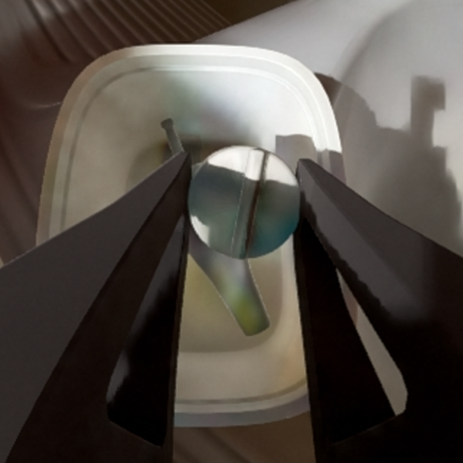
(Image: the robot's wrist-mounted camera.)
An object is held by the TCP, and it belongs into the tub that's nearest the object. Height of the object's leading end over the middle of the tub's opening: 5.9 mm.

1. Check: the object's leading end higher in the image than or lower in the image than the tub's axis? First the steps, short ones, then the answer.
Lower end at [241, 199], tub at [189, 216]
Gap along the axis ≈ 5.9 mm
Pushed straight in, it lands at [239, 204]
Its miss has a component of 14.9 px up in the image
Scale that way ≈ 3.62 px/mm
Offset = 14.9 / 3.62 = 4.1 mm
Final answer: Higher
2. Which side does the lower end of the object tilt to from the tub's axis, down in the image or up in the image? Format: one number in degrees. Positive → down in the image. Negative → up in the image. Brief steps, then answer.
Lower end at [241, 199]
10 mm back along its center line: [246, 203]
If it were straight, that would be at [244, 188]
The difference has a component of 14.0 px down in the image
At about 4.26 px/mm, that's 14.0 / 4.26 = 3.3 mm
Its top leans asin(3.3 / 10) = 19° that way, so its lower end points up in the image
Final answer: -19
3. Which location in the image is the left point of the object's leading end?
[187, 196]
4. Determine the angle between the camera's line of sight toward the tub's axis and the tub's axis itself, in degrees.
12°
